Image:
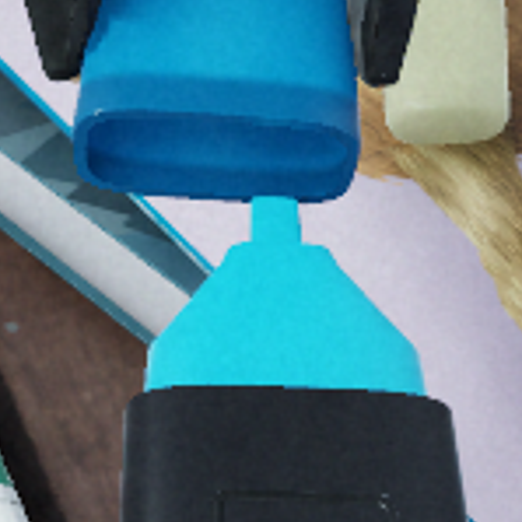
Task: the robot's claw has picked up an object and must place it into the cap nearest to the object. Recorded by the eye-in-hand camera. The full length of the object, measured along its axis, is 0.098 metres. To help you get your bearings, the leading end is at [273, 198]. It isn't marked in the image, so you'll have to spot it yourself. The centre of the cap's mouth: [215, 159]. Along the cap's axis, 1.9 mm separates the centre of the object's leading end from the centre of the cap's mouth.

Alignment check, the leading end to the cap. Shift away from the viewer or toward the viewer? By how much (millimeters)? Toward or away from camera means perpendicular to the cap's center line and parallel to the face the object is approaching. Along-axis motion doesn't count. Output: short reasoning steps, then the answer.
Leading end at [273, 198], cap at [215, 159]
Gap along the axis ≈ 1.9 mm
Pushed straight in, it lands at [273, 183]
Its miss has a component of 22.2 px away from the viewer
Scale that way ≈ 6.28 px/mm
Offset = 22.2 / 6.28 = 3.5 mm
So: toward, 3.5 mm

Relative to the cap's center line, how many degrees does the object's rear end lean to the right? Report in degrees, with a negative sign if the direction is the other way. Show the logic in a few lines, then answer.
Leading end at [273, 198]
30 mm back along its center line: [288, 480]
If it were straight, that would be at [269, 495]
The difference has a component of 18.2 px to the right
At about 12.27 px/mm, that's 18.2 / 12.27 = 1.5 mm
Its rear end leans asin(1.5 / 30) = 3° that way, so its leading end points to the left
So: 3

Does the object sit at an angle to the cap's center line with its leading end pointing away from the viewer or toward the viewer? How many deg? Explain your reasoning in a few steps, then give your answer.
If it were straight, the object would be seen about 54° from end-on
It's seen about 49° from end-on
Its rear end leans 54 - 49 = 5° toward the viewer, so its leading end points away from the viewer
So: away, 5 degrees
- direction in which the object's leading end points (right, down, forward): [-0.01, -0.76, 0.65]
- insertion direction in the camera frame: [0.04, -0.81, 0.58]
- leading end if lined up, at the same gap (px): [214, 175]
